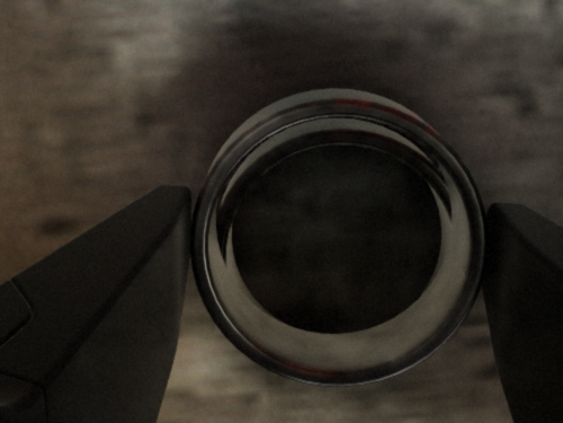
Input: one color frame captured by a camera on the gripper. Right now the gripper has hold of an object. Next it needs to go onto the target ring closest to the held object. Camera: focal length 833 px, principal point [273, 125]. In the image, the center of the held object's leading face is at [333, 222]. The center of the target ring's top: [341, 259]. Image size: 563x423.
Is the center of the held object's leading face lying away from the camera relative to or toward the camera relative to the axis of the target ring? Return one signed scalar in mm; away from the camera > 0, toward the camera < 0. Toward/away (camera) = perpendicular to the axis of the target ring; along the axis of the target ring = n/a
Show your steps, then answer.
Leading end at [333, 222], target ring at [341, 259]
Gap along the axis ≈ 1.8 mm
Pushed straight on, it lands at [333, 218]
Its miss has a component of 41.9 px toward the camera
Scale that way ≈ 6.77 px/mm
Offset = 41.9 / 6.77 = 6.2 mm
Answer: -6.2
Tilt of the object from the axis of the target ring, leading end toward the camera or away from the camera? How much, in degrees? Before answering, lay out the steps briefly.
Leading end at [333, 222]
10 mm back along its center line: [338, 243]
If it were straight, that would be at [337, 242]
The difference has a component of 0.9 px away from the camera
At about 7.53 px/mm, that's 0.9 / 7.53 = 0.1 mm
Its back end leans asin(0.1 / 10) = 1° that way, so its leading end points toward the camera
Answer: toward, 1 deg
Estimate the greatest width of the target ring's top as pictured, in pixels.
265 px
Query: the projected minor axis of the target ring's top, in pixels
252 px
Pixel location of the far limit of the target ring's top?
[366, 382]
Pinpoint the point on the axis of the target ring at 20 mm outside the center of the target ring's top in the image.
[351, 311]
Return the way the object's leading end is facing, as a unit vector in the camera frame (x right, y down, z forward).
[0.01, -0.16, 0.99]
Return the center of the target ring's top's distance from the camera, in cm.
12.2 cm
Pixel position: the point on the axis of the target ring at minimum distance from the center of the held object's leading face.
[342, 263]
